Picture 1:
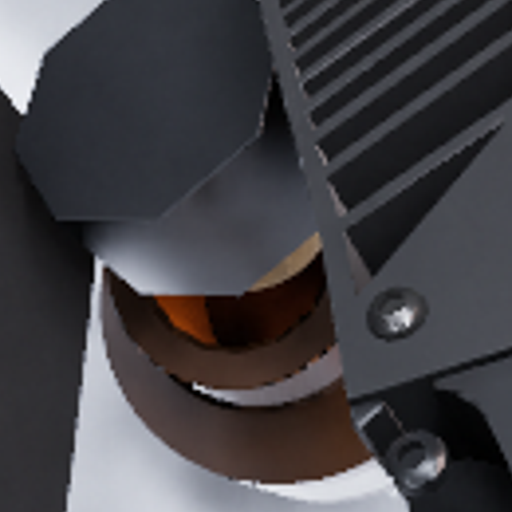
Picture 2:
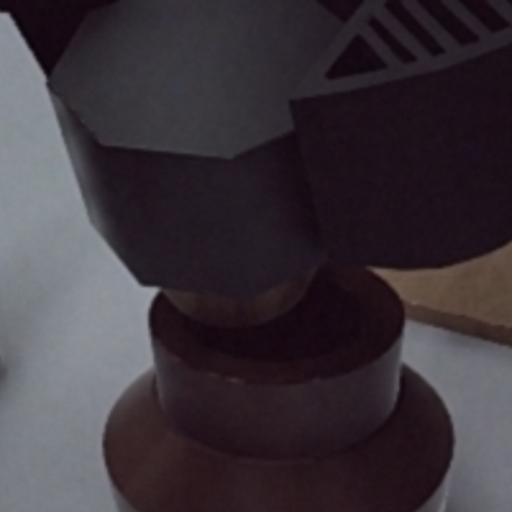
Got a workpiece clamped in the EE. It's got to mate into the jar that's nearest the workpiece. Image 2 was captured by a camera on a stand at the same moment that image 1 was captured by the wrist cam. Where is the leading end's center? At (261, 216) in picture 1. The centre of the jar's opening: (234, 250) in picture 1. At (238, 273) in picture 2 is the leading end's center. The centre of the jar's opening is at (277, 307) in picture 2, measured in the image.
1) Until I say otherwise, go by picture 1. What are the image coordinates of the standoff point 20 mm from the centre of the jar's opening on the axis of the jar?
(182, 203)
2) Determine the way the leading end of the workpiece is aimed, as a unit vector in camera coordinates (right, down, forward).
[0.50, 0.50, 0.70]
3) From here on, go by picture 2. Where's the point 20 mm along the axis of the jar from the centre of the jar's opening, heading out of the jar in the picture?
(274, 155)
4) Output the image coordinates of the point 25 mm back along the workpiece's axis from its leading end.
(213, 94)
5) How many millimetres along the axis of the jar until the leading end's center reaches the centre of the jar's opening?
4 mm
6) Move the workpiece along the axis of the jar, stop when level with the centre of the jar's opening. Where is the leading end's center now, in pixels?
(239, 301)
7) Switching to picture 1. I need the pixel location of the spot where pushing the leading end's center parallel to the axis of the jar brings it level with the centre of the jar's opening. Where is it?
(270, 225)
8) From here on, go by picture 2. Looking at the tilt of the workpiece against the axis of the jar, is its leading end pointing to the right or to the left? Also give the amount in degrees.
right, 3°
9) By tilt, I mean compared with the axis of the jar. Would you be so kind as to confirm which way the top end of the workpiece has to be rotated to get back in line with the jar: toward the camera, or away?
Away
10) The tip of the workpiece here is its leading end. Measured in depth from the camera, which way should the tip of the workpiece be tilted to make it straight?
Toward the camera
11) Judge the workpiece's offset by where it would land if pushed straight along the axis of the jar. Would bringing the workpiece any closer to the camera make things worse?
No
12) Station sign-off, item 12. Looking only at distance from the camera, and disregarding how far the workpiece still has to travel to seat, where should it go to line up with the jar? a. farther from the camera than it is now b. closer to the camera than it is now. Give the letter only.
b
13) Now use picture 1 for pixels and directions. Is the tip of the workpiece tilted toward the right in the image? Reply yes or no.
yes
